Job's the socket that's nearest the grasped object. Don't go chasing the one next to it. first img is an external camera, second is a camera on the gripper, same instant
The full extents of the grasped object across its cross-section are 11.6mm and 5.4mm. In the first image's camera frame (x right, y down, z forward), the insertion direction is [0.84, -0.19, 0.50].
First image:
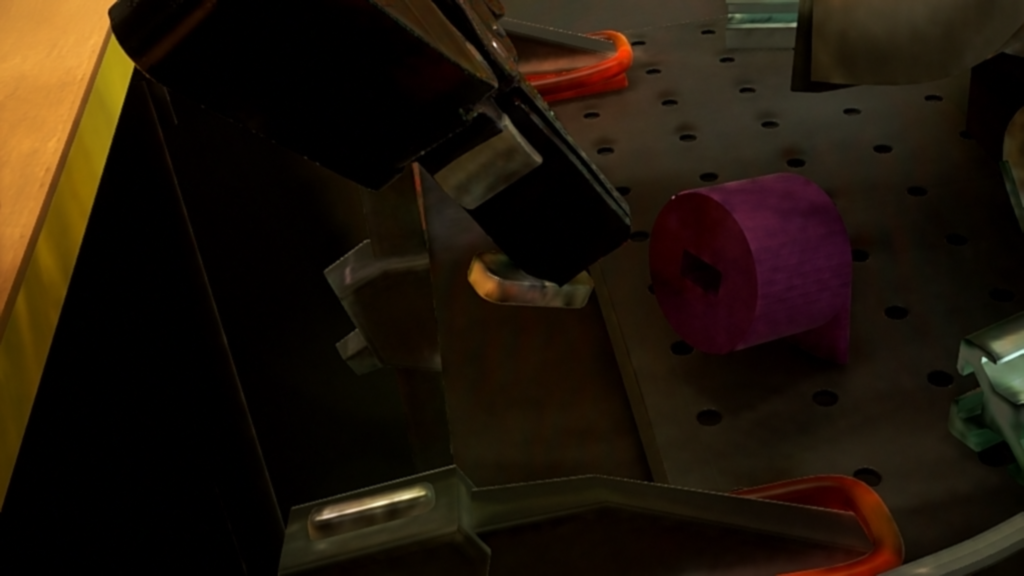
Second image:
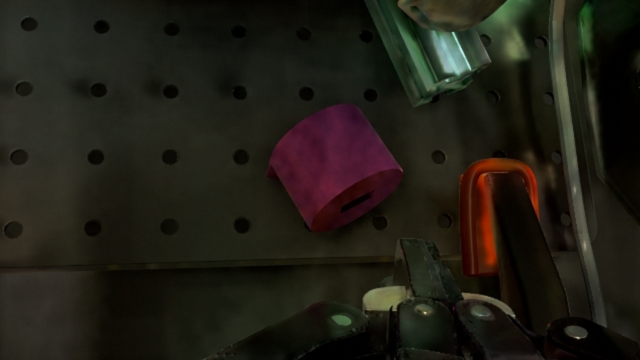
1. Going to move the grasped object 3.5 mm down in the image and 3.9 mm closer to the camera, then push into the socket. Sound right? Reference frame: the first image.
Not yet. Swing the grasped object's rear end 14 degrees down in the image and 4 degrees farther from the camera, pivoting on its leading end. Twist it 8 degrees counterclockwise, as seen from its rear end. Then make that move, and slide it straight in.
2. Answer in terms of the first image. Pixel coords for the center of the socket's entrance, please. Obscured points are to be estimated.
(700, 273)
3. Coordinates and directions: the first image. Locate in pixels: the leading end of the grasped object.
(583, 283)
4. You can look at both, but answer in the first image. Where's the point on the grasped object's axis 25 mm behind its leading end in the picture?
(479, 276)
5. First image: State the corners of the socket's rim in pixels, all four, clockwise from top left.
(683, 247), (722, 272), (717, 299), (679, 274)
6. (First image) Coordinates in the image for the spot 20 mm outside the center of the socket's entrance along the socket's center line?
(625, 291)
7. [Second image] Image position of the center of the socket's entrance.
(357, 201)
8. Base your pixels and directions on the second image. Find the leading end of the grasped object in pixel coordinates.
(389, 279)
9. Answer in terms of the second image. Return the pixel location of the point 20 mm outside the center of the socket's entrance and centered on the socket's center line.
(390, 252)
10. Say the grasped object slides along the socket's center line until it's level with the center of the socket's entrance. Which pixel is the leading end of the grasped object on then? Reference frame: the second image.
(343, 207)
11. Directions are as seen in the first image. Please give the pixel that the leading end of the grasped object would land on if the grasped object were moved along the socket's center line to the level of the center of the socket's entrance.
(685, 260)
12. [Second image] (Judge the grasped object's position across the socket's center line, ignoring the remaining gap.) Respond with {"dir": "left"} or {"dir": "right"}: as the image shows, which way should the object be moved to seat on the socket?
{"dir": "right"}
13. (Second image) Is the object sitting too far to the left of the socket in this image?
Yes
